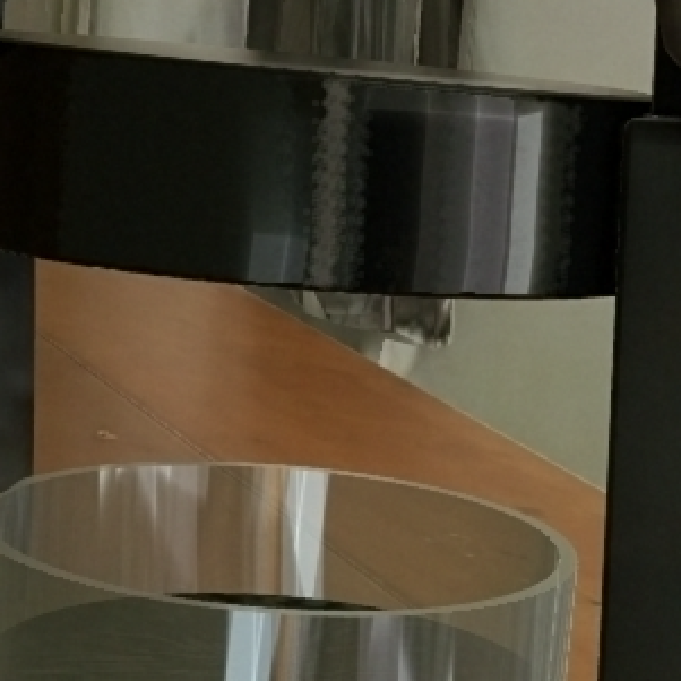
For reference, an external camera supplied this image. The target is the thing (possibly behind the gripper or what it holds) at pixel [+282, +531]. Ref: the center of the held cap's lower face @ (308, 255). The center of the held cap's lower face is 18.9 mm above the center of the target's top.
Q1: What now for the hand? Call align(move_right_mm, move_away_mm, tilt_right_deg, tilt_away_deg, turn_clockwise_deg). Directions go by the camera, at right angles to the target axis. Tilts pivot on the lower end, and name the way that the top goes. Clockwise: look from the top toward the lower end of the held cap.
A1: align(-0.5, 0.6, 1, -3, 0)
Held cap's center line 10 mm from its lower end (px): (316, 99)
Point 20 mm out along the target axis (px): (301, 235)
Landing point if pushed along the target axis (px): (289, 534)
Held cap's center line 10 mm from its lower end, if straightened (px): (318, 100)
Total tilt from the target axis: 3 deg
